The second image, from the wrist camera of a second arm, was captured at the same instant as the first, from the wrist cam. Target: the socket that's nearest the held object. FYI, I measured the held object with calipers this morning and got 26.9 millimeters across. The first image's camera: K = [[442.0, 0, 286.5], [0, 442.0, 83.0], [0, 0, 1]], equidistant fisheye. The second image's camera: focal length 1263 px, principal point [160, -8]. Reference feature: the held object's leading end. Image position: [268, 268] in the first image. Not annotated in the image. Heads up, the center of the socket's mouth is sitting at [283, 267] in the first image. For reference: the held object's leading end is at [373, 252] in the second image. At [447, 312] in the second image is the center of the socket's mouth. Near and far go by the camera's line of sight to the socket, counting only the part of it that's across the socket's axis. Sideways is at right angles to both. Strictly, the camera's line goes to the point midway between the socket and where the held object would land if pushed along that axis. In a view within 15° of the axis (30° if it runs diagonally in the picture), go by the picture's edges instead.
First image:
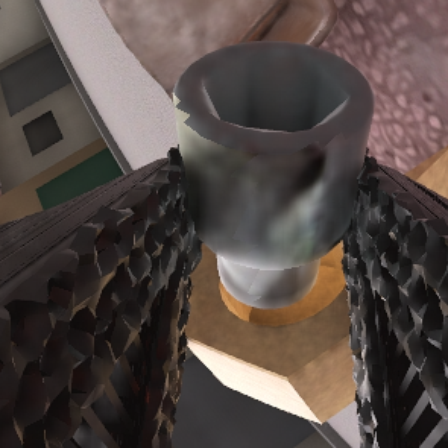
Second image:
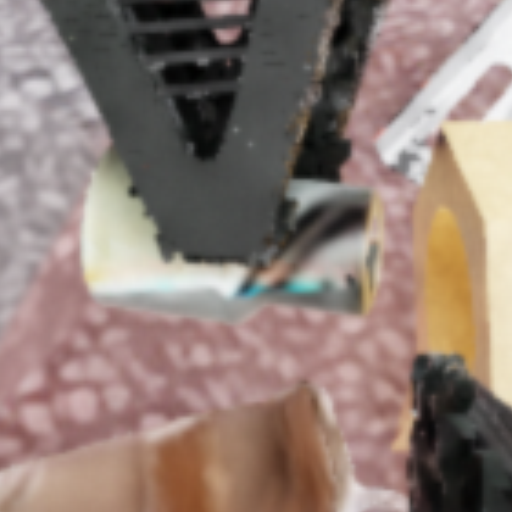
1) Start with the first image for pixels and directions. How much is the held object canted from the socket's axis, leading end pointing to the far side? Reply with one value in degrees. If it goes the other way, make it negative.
12

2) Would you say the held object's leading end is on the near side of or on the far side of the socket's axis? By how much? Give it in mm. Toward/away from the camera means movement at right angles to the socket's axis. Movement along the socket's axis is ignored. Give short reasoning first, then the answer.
The first image: leading end at [268, 268], socket at [283, 267]
The second image: leading end at [373, 252], socket at [447, 312]
Let g be the gap along the axis, d the offset away from the first image's camera, and s the offset to the right in the first image
s ≈ -3.0 mm
In the first image it looks 1.1 mm out along the axis: 0.68 g + 0.74 d + 0.02 s = 1.1
In the second image it looks 10.5 mm out along the axis: 0.98 g - 0.05 d + 0.21 s = 10.5
Solving: g = 10.9 mm, d = -8.5 mm
Answer: 8.5 mm to the near side

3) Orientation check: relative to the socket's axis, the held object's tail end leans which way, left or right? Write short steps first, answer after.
Leading end at [268, 268]
30 mm back along its center line: [272, 155]
If it were straight, that would be at [209, 149]
The difference has a component of 52.9 px right
At about 6.49 px/mm, that's 52.9 / 6.49 = 8.2 mm
Its tail end leans asin(8.2 / 30) = 16° that way, so its leading end points left
Answer: right
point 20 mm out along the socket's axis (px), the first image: [255, 206]
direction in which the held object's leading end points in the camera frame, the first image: [-0.05, 0.85, 0.53]
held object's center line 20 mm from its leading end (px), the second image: [246, 236]
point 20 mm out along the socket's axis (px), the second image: [315, 313]
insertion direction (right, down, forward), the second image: [1.00, 0.00, 0.00]
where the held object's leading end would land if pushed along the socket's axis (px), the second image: [445, 251]
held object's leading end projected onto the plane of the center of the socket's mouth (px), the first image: [284, 298]

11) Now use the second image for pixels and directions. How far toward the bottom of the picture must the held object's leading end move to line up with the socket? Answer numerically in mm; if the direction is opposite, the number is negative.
8.9

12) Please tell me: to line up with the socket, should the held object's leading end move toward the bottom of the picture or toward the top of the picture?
down
